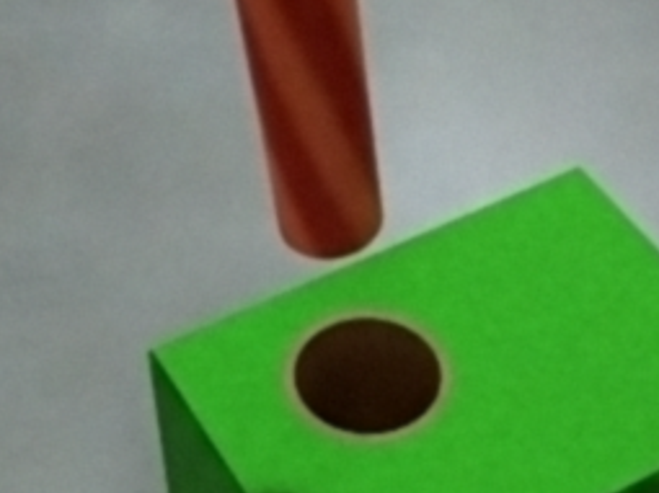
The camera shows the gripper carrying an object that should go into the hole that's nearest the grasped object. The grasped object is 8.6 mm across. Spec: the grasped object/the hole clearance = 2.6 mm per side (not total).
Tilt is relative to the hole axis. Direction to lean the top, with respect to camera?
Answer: Toward the camera.
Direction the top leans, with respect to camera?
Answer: Away from the camera.
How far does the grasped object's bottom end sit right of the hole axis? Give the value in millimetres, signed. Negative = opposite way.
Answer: -3
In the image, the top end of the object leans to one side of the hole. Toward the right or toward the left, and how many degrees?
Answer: Toward the left, 7.0°
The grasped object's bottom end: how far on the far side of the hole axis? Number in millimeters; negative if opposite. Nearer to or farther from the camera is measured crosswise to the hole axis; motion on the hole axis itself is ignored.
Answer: -1
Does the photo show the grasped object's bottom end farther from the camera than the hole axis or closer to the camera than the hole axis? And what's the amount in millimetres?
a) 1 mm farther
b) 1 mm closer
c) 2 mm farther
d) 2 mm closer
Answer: b
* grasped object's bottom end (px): x=331, y=225
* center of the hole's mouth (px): x=367, y=374
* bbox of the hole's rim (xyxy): [293, 318, 440, 434]
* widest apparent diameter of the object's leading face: 105 px
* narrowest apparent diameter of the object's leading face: 71 px
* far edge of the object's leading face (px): x=333, y=190
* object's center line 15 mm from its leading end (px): x=308, y=77
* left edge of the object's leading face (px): x=279, y=228
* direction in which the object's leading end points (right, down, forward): [0.10, 0.64, 0.76]
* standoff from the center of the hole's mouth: 21 mm
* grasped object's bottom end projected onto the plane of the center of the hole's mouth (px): x=330, y=381
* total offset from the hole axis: 4 mm
